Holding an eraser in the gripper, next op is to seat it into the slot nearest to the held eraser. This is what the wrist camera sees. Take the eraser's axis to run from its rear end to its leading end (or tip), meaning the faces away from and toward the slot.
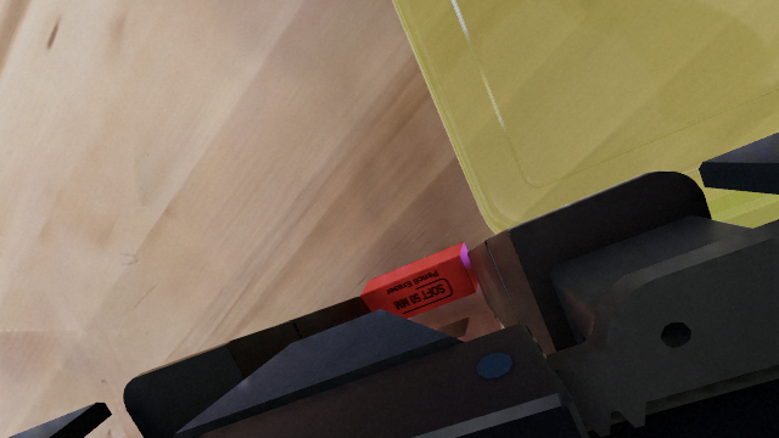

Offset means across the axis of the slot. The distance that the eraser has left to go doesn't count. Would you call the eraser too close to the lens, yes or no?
No

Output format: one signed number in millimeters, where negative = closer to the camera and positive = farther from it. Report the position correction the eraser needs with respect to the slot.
-3.3

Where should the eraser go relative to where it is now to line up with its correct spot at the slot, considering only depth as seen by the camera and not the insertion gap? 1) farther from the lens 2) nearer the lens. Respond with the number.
2

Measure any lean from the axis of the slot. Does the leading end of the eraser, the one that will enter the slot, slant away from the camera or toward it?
away

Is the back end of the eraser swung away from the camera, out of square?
No

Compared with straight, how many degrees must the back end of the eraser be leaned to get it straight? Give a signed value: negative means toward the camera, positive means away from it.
+13°

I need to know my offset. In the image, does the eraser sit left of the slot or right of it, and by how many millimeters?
Right of it, 12.3 mm

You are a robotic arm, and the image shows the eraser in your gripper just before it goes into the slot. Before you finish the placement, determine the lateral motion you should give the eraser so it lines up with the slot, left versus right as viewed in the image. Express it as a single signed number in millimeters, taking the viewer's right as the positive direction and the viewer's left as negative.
-12.3 mm
